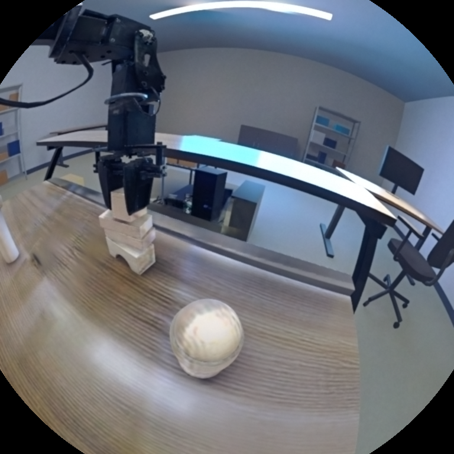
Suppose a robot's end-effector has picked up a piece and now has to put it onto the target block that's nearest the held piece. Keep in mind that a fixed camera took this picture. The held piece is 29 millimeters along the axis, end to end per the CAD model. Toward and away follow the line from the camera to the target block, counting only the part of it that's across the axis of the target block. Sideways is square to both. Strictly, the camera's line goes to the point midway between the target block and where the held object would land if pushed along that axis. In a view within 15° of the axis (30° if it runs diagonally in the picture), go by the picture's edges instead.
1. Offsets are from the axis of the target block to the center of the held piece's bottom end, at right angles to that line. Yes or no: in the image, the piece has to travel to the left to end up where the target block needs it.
Yes
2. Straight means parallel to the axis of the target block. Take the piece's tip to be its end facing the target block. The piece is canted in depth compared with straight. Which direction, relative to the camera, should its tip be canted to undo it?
Away from the camera
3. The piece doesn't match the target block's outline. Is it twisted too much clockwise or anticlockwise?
clockwise
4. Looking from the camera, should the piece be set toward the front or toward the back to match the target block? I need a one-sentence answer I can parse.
It should be set toward the back.
